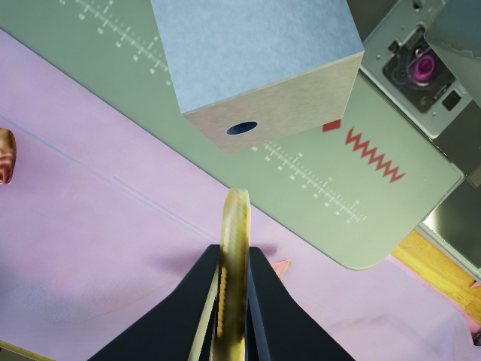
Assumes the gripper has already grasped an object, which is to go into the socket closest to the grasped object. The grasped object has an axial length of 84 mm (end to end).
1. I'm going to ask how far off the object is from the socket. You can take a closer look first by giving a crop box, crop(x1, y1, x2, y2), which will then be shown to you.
crop(120, 90, 340, 310)
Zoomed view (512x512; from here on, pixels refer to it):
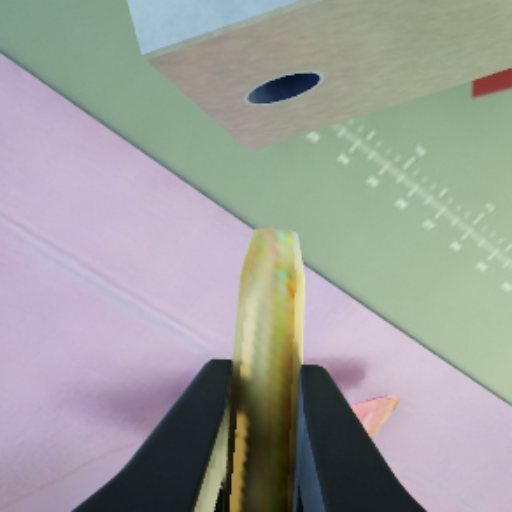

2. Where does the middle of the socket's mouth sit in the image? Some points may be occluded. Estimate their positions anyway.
(283, 88)

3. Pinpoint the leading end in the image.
(275, 225)

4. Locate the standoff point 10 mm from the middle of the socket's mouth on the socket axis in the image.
(304, 157)

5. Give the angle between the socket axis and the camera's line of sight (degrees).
73

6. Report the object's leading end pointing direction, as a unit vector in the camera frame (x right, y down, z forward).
[0.06, -0.99, 0.16]

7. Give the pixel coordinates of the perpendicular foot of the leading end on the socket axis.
(320, 213)

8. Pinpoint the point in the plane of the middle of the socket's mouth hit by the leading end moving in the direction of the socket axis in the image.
(239, 100)

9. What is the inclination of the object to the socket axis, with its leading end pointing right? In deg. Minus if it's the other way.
+19

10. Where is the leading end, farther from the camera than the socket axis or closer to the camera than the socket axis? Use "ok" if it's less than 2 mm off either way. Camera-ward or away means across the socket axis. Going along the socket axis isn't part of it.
ok
